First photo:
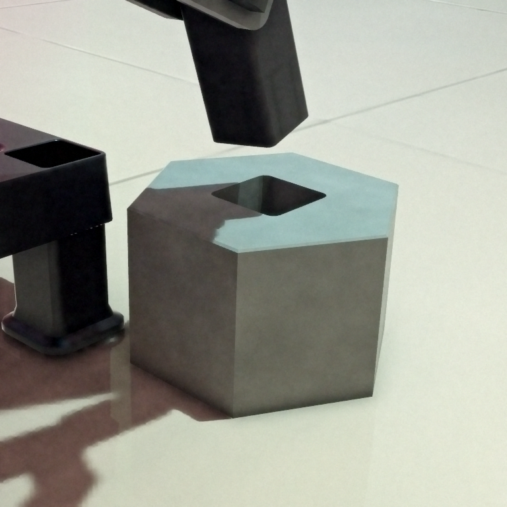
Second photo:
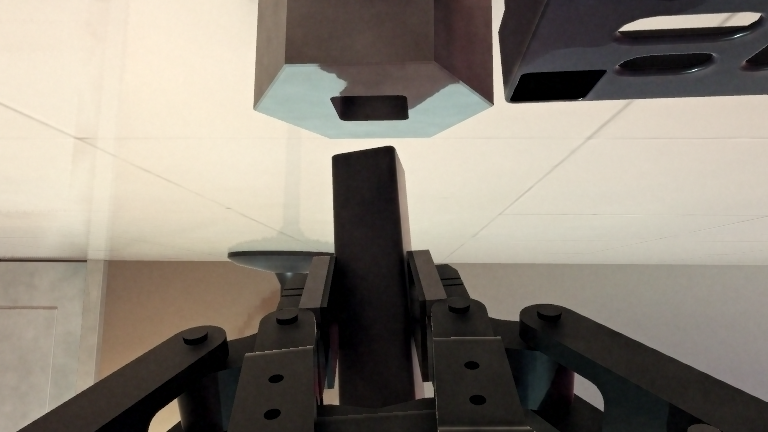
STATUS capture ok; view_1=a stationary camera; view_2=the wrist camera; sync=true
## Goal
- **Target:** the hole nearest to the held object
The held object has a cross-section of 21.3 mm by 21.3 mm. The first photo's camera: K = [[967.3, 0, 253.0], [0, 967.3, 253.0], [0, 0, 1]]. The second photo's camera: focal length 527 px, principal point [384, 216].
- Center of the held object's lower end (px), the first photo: [261, 128]
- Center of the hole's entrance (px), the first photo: [269, 194]
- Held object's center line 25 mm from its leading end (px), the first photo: [243, 45]
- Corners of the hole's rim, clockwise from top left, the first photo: [207, 193], [264, 174], [330, 195], [273, 217]
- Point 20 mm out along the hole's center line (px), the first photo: [271, 129]
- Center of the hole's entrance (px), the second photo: [371, 109]
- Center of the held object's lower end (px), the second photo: [369, 164]
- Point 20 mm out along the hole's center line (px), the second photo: [370, 164]
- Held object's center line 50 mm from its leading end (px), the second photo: [378, 310]
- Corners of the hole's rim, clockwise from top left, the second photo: [328, 96], [406, 94], [409, 120], [340, 121]
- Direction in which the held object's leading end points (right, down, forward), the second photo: [-0.06, -0.92, 0.39]
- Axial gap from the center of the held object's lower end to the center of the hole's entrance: 21.2 mm
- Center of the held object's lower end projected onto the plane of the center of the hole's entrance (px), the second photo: [370, 104]
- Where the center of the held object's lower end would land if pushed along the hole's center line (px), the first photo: [258, 198]
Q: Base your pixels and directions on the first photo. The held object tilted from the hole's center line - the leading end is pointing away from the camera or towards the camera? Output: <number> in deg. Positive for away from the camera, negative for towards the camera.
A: +7.6
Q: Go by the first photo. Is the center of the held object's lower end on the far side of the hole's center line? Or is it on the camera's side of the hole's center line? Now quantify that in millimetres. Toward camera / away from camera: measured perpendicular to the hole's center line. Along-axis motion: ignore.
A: Camera's side, 3.5 mm
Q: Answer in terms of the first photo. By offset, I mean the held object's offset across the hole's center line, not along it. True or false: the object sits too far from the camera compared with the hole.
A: False
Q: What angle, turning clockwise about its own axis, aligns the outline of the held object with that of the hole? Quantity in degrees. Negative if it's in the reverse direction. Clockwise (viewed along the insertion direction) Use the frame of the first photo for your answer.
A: +7.7
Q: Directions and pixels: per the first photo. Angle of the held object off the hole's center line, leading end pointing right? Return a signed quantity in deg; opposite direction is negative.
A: +13.4
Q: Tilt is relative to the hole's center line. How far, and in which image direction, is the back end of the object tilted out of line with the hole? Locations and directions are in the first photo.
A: 13.4° to the left
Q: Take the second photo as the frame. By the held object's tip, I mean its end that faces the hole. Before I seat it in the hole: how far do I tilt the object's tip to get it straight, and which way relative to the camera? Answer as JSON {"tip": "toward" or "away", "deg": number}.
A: {"tip": "toward", "deg": 14.9}
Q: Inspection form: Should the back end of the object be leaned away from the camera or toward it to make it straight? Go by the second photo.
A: The back end should be leaned 14.9° away from the camera.
